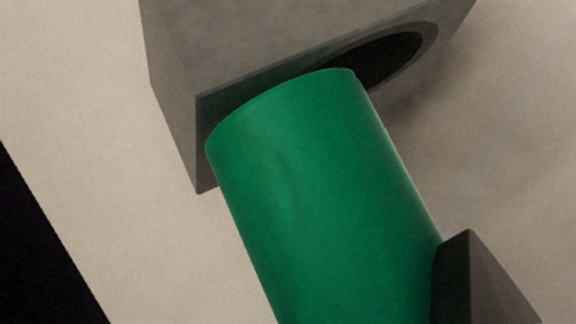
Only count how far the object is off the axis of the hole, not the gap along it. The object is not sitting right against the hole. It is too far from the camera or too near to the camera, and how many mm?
Too near to the camera, by 23 mm.
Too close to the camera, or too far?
Too close.
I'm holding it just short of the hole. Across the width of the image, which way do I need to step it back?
To the right.
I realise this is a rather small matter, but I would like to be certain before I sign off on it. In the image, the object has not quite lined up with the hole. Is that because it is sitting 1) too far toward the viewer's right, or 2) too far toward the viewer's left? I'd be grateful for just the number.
2
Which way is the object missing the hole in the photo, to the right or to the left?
It's missing it to the left.
